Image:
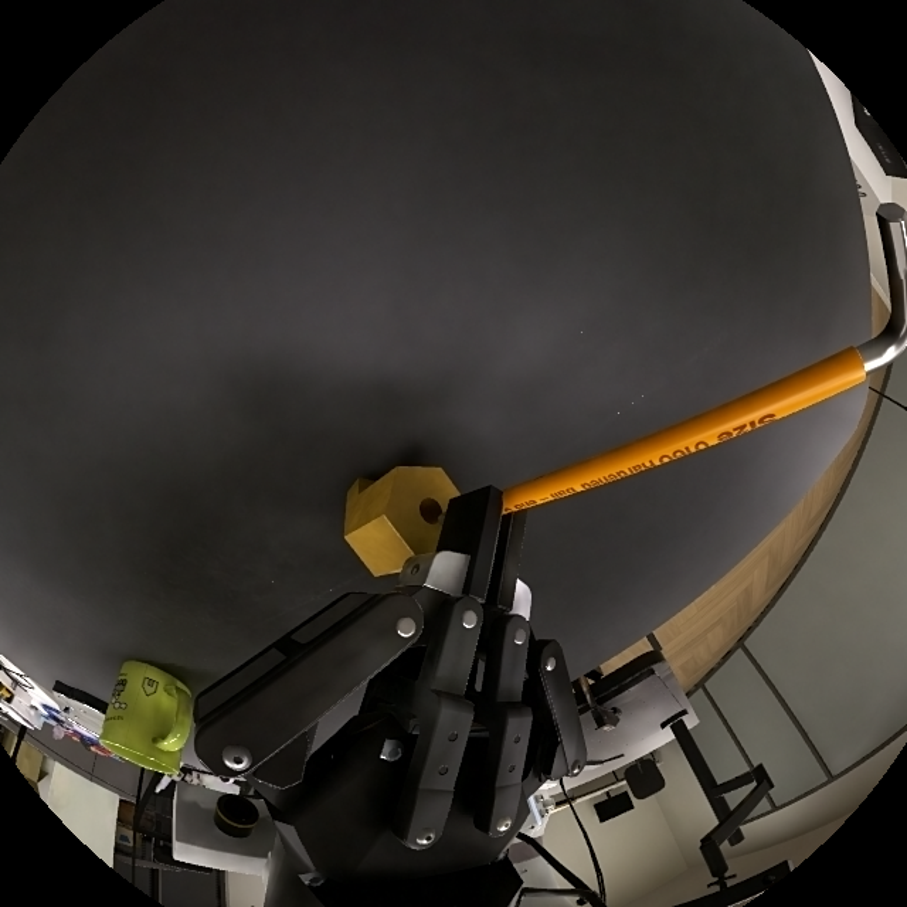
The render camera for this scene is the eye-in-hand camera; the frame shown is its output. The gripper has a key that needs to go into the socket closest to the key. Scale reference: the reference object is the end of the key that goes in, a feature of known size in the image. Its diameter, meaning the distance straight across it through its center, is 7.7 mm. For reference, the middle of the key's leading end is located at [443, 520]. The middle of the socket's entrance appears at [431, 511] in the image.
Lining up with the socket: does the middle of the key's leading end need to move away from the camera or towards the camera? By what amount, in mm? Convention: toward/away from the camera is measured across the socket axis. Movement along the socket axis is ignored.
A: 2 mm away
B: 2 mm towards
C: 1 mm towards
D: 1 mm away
B

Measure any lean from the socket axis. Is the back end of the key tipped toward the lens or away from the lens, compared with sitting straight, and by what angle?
Toward the lens, 4°

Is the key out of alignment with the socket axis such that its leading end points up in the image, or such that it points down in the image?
up

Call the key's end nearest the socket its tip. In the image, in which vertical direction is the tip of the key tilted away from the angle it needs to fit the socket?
Up
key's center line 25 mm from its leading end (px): [487, 507]
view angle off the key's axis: 38°
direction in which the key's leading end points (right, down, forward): [-0.62, 0.32, 0.72]
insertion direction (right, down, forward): [-0.63, 0.40, 0.67]
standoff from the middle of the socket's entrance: 2 mm
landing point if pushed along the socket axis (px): [440, 522]
